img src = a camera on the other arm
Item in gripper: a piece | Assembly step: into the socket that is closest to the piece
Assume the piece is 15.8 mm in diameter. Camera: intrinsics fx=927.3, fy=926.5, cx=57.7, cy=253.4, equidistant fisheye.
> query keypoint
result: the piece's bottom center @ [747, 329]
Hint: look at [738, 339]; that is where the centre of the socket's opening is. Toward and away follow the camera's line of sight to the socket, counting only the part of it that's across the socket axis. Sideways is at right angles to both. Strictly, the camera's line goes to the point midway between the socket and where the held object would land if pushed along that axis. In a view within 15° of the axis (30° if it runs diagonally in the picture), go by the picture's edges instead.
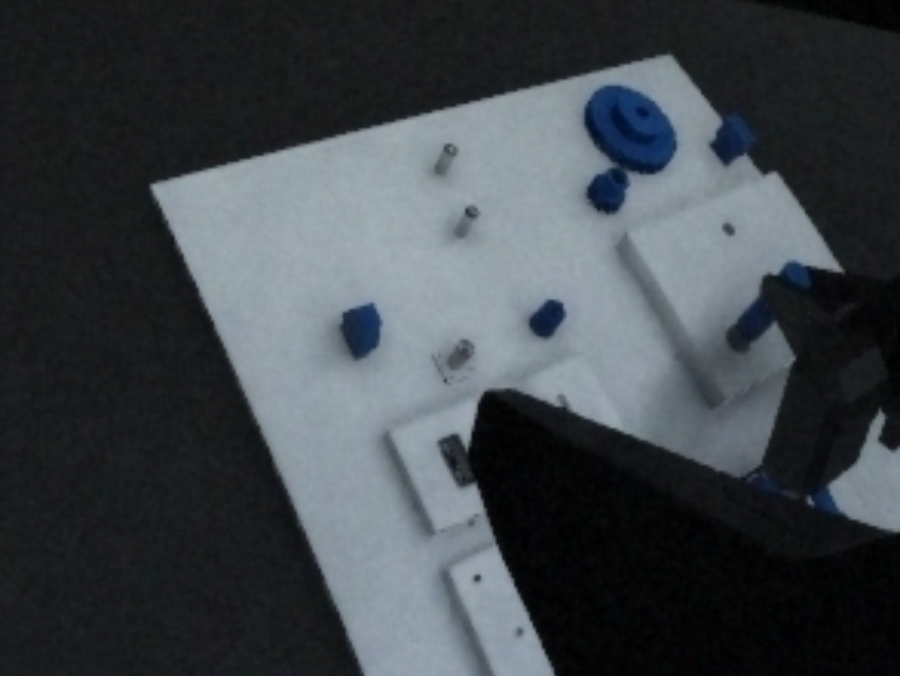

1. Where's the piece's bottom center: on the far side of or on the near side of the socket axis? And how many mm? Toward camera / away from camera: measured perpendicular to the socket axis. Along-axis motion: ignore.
Can't tell exactly from this view: probably between 12.0 mm to the near side and 1.0 mm to the near side. A closer look or another angle would help.

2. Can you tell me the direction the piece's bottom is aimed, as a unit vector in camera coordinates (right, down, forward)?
[0.02, 0.59, 0.81]

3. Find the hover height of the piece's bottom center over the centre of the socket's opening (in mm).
12.3 mm

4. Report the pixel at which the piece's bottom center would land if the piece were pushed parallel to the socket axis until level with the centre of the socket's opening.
[734, 340]

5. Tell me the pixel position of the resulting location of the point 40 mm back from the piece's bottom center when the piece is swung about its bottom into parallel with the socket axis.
[791, 289]
